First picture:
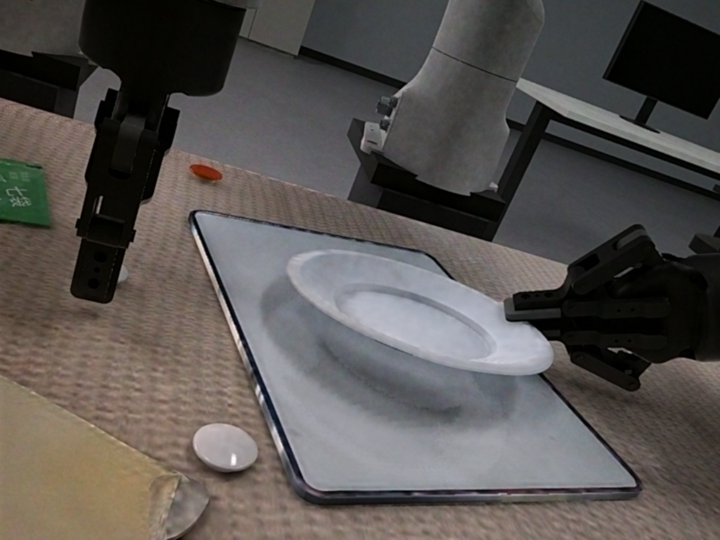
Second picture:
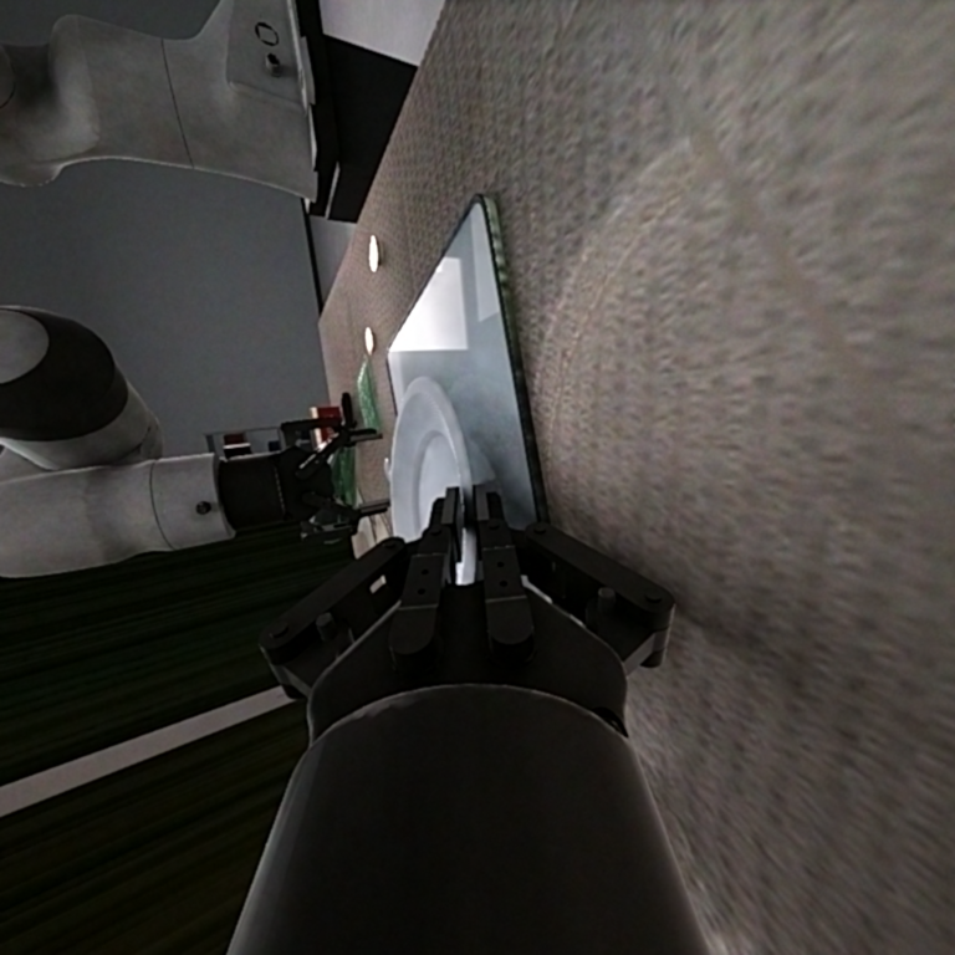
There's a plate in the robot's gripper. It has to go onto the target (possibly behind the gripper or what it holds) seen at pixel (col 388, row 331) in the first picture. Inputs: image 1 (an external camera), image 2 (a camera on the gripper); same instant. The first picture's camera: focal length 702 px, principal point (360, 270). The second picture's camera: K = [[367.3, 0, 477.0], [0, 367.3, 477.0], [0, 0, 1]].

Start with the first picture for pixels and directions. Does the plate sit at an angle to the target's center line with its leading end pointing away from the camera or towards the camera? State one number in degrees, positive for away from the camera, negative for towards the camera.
-6

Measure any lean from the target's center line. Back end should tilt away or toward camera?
toward

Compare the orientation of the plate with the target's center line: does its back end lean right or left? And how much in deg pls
left, 4 degrees

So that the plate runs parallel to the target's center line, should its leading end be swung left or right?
left

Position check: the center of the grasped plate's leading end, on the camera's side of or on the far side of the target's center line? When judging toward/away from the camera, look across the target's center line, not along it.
camera's side
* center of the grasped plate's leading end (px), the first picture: (412, 325)
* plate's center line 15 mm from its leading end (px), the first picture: (419, 305)
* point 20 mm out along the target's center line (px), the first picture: (399, 307)
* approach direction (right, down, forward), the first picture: [-0.35, 0.86, 0.37]
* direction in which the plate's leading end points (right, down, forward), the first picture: [-0.30, 0.91, 0.27]
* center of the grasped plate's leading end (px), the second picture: (439, 508)
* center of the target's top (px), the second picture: (451, 488)
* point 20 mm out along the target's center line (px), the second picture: (426, 493)
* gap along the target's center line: 14.3 mm
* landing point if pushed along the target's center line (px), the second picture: (457, 504)
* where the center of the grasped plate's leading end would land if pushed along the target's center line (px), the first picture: (404, 343)
